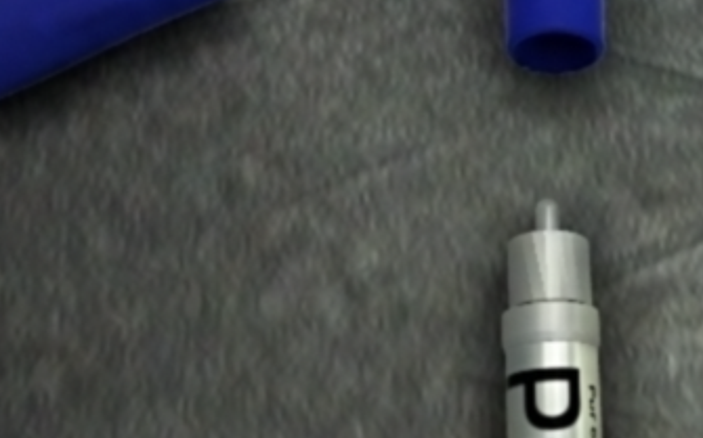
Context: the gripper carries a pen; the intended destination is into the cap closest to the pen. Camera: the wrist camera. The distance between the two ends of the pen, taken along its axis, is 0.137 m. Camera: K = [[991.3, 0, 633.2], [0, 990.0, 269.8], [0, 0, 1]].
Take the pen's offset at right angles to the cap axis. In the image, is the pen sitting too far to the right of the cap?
No

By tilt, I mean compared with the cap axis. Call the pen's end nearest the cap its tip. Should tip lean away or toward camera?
toward

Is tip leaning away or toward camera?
away

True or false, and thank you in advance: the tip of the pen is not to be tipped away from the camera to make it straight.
True
